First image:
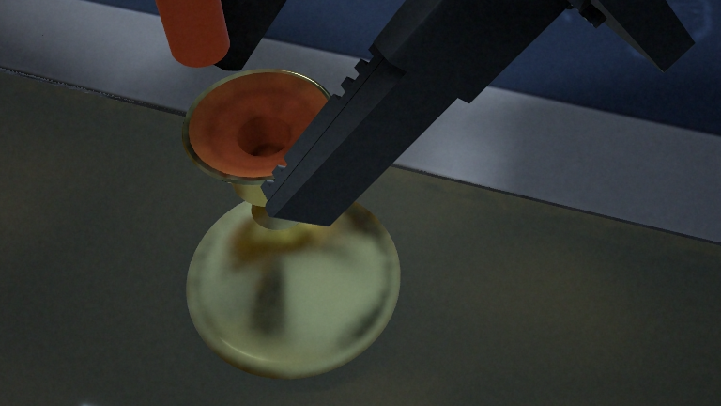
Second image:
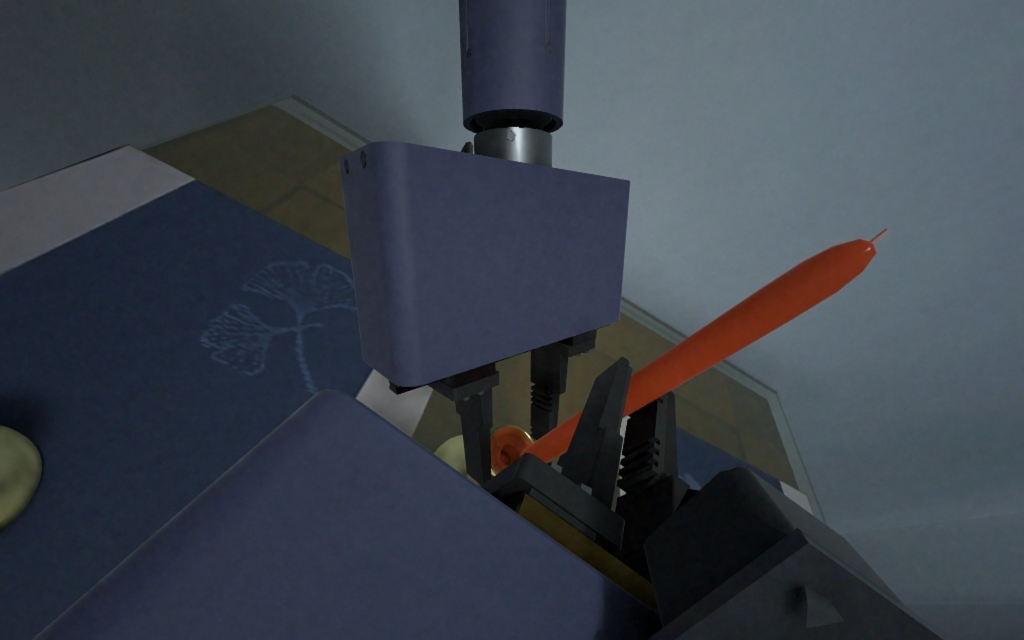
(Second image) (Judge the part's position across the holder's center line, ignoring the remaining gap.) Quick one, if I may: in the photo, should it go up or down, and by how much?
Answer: Up, 7 mm
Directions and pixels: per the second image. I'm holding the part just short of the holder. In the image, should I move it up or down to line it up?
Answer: up
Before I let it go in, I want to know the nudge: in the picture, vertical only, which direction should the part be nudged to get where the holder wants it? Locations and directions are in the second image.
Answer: Up
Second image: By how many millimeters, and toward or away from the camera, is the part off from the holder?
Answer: 5 mm toward the camera.
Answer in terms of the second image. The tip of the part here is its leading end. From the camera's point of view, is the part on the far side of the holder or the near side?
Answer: The near side
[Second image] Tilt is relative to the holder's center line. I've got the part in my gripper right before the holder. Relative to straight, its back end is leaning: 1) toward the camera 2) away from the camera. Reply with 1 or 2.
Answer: 1
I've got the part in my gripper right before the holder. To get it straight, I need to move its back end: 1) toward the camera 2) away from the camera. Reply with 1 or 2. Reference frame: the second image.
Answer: 2
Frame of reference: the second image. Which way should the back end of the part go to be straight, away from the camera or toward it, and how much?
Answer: Away from the camera, 2 degrees.
